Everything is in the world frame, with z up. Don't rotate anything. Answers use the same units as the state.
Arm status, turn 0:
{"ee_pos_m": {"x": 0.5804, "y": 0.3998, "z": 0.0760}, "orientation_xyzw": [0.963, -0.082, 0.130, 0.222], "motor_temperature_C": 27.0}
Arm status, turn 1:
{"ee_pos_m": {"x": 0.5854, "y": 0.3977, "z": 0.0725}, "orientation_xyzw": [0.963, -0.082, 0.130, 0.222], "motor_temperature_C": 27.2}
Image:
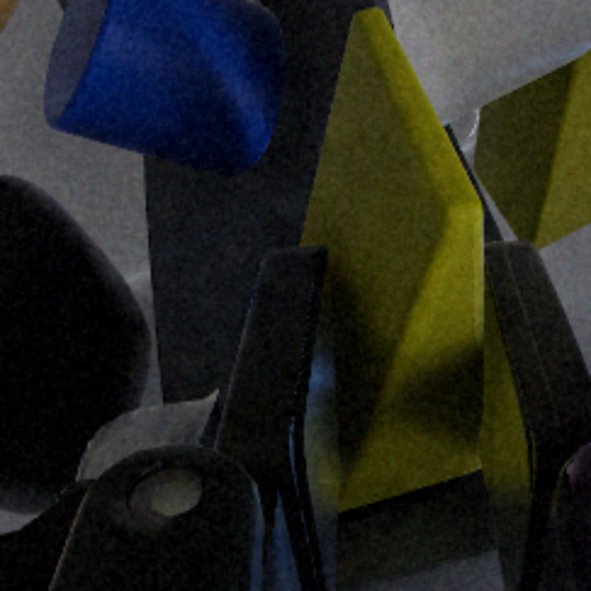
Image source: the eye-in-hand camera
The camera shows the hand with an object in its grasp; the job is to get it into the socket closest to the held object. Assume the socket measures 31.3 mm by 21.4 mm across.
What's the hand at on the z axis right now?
0.0725 m
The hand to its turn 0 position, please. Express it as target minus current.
{"x": -0.0050, "y": 0.0021, "z": 0.0035}
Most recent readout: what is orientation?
[0.963, -0.082, 0.130, 0.222]
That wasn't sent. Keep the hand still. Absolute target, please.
{"x": 0.5854, "y": 0.3977, "z": 0.0725}
